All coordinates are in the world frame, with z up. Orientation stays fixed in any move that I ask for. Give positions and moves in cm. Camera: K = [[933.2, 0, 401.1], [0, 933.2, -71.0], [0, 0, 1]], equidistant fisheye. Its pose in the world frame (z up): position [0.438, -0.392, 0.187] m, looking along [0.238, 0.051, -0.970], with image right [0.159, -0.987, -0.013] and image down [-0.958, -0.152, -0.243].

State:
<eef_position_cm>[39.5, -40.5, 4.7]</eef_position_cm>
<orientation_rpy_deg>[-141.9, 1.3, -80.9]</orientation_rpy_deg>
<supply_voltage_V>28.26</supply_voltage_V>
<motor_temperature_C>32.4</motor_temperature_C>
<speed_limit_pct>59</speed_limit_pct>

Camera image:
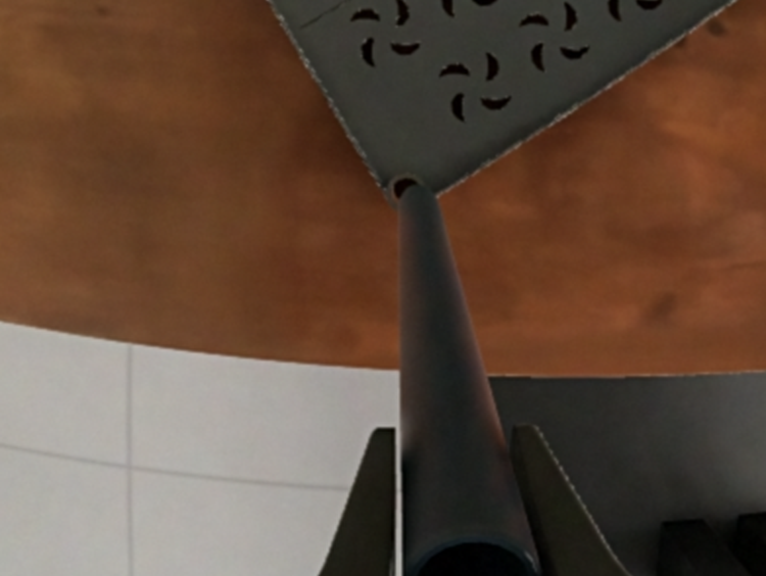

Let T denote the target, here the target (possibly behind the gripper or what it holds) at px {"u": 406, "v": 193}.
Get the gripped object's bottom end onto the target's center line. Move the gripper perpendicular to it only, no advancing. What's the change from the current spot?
[0.1, 0.5, 0.0]
